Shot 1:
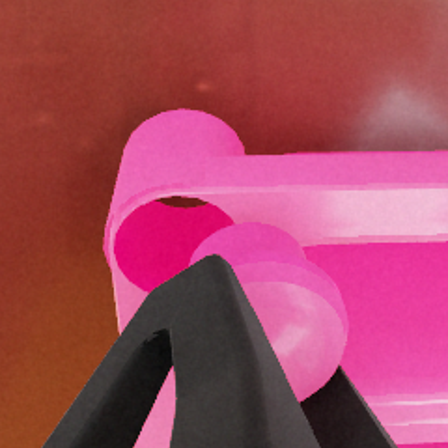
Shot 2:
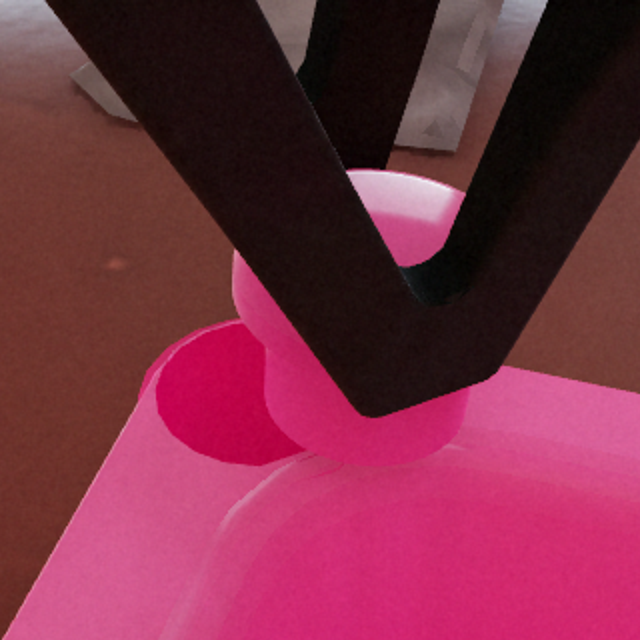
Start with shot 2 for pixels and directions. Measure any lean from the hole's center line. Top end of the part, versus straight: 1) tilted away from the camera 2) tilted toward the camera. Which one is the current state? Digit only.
1
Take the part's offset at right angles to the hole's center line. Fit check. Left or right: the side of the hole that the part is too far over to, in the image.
Right
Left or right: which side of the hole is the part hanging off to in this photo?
right
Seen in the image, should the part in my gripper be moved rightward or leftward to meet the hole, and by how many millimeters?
Leftward, 11.5 mm
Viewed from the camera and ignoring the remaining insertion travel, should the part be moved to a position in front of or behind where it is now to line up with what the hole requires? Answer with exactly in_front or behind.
behind
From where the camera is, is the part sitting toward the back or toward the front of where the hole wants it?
front
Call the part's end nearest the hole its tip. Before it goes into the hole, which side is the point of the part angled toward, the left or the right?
It's angled toward the left.
